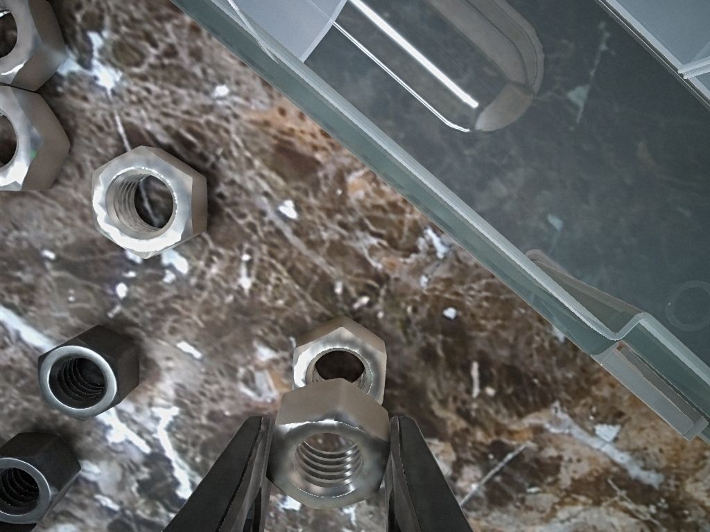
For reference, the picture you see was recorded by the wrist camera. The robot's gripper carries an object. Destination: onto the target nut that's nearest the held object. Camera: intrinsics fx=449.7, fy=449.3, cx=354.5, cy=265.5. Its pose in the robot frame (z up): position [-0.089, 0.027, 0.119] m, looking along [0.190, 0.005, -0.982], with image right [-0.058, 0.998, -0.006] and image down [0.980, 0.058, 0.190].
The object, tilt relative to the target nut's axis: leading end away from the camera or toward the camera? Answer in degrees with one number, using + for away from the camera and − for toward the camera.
-10
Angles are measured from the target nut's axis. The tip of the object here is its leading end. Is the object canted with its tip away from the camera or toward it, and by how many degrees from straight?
Tip toward the camera, 10°
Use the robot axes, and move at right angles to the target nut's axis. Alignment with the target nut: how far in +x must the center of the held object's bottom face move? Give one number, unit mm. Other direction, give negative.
-5
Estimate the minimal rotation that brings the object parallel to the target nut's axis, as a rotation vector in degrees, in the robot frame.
[1, -10, 0]
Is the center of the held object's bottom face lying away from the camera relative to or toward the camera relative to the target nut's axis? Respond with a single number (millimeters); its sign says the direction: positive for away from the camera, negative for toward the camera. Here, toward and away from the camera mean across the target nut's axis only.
+5
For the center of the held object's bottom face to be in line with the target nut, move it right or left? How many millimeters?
Right, 1 mm
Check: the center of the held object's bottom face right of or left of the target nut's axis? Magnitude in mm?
Left, 1 mm
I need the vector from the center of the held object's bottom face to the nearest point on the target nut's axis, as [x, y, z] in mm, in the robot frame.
[-4.6, 1.0, 0.0]
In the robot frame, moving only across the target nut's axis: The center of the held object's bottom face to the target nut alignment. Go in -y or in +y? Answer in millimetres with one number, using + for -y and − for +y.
-1
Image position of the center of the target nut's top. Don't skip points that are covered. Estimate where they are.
(338, 378)
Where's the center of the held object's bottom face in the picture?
(330, 423)
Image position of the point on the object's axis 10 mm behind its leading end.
(327, 457)
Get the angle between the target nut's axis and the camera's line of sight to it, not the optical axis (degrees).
25°
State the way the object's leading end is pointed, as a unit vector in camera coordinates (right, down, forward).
[0.00, -0.36, 0.93]
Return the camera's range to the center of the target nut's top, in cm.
11.8 cm
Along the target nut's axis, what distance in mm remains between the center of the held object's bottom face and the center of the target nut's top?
14 mm
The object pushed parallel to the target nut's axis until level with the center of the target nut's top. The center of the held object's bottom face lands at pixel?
(333, 395)
